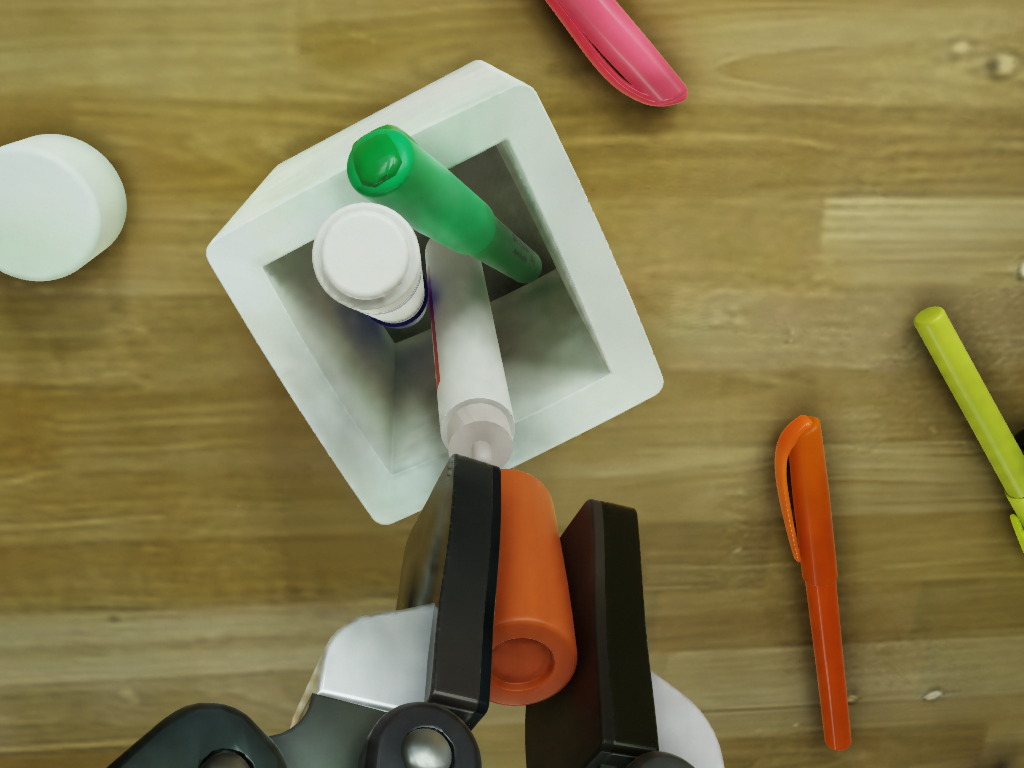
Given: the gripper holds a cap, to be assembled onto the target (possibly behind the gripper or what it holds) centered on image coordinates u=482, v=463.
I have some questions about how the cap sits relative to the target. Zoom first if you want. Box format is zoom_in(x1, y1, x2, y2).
zoom_in(350, 340, 650, 640)
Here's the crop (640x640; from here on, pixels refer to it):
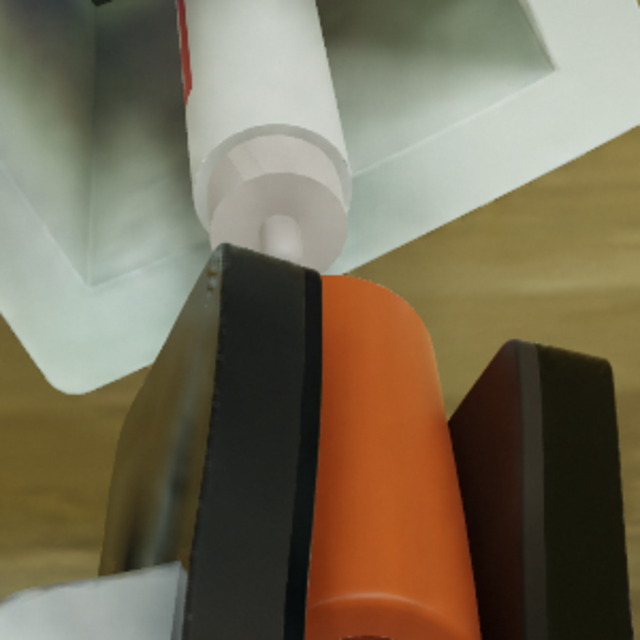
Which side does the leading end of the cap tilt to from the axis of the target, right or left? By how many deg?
right, 2 degrees
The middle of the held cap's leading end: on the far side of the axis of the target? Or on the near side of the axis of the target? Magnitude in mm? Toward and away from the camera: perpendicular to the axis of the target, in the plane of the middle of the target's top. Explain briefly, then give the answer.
Leading end at (325, 365), target at (283, 263)
Gap along the axis ≈ 23.6 mm
Pushed straight on, it lands at (299, 227)
Its miss has a component of 32.7 px to the near side
Scale that way ≈ 10.74 px/mm
Offset = 32.7 / 10.74 = 3.0 mm
Answer: near side, 3.0 mm
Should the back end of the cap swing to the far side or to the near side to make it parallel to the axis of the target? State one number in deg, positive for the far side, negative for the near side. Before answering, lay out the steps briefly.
If it were straight, the cap would be seen about 30° from end-on
It's seen about 35° from end-on
Its back end leans 35 - 30 = 5° to the far side, so its leading end points to the near side
Answer: -5
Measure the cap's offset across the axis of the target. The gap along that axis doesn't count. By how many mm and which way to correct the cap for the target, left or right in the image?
1.9 mm left
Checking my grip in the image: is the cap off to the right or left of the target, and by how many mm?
Right, 1.9 mm
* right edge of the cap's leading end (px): (433, 348)
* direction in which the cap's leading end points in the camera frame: [-0.07, -0.46, 0.88]
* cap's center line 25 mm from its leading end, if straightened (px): (362, 566)
